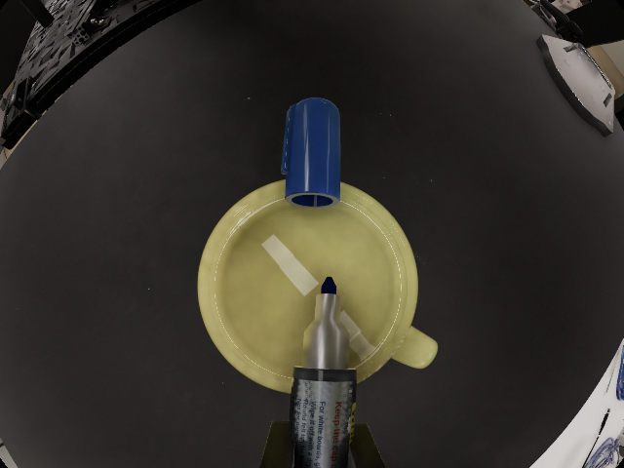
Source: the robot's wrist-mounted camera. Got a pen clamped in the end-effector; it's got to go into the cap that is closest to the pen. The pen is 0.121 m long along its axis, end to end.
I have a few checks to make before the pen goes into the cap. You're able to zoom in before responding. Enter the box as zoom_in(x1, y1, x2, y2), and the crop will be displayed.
zoom_in(210, 170, 460, 420)
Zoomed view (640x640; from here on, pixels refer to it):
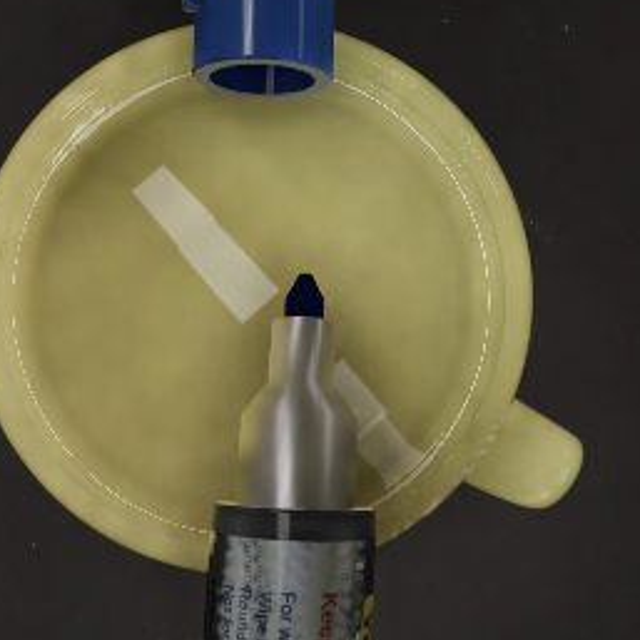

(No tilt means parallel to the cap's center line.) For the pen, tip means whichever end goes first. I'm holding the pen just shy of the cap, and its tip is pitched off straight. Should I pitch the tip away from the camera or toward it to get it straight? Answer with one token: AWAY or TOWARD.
TOWARD

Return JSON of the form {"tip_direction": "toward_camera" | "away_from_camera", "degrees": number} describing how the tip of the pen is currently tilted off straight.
{"tip_direction": "away_from_camera", "degrees": 18}

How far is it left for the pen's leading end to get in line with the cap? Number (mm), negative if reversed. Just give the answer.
+6.1

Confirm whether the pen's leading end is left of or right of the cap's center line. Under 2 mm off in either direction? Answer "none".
Right

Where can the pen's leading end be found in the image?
(305, 272)

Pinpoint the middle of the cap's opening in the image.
(262, 80)

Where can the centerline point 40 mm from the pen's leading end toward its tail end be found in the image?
(288, 615)

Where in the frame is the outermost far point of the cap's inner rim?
(263, 94)

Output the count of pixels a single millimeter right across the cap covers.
8.1

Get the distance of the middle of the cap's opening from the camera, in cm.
8.4 cm

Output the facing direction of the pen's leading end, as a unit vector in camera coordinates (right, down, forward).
[0.06, -0.89, 0.45]

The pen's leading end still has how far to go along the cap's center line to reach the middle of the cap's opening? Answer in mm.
23.4 mm

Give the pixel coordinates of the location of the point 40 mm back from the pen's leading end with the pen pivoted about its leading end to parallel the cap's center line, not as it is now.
(291, 584)

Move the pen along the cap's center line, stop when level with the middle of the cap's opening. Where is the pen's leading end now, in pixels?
(311, 81)
